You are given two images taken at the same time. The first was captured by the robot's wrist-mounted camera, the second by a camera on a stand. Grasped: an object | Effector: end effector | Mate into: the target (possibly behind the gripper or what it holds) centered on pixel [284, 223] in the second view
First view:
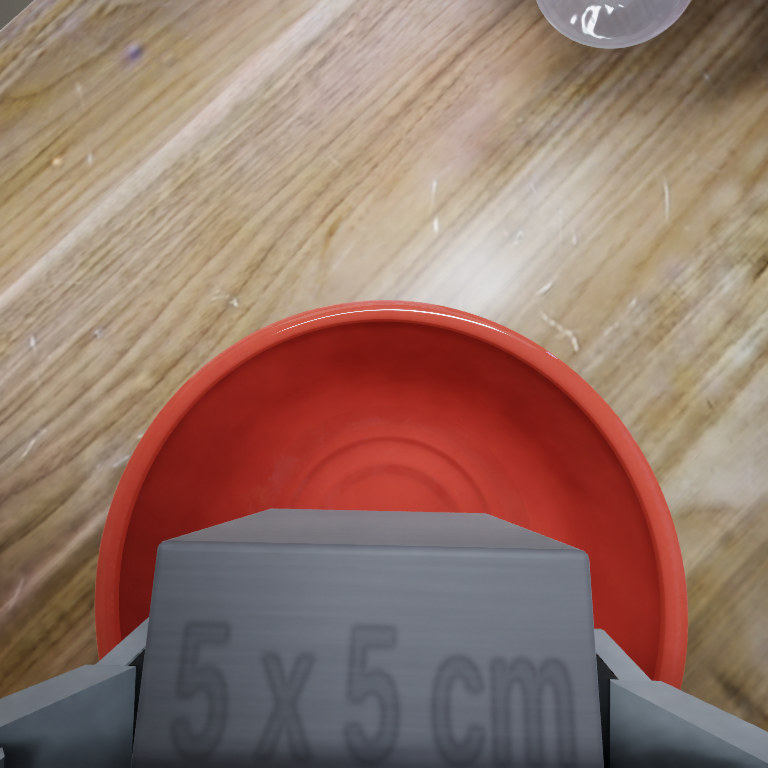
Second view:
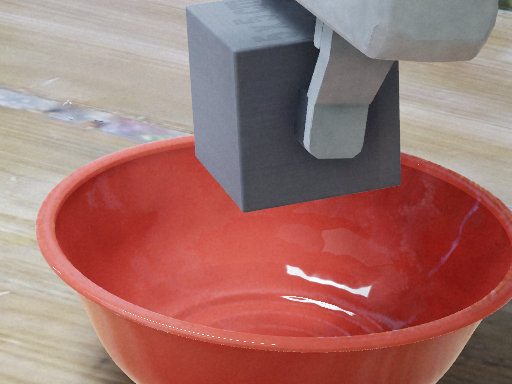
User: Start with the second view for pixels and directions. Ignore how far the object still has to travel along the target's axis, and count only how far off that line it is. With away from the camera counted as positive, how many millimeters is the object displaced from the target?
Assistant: 2 mm
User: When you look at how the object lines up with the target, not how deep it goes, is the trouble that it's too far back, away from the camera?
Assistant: Yes
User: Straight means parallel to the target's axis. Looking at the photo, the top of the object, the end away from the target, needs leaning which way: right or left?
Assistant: right
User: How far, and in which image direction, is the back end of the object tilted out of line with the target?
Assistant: 6° to the left
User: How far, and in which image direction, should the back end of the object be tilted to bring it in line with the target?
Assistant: 6° to the right
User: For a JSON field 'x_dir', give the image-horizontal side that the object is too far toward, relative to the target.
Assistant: right
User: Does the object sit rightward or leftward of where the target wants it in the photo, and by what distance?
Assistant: Rightward, 2 mm
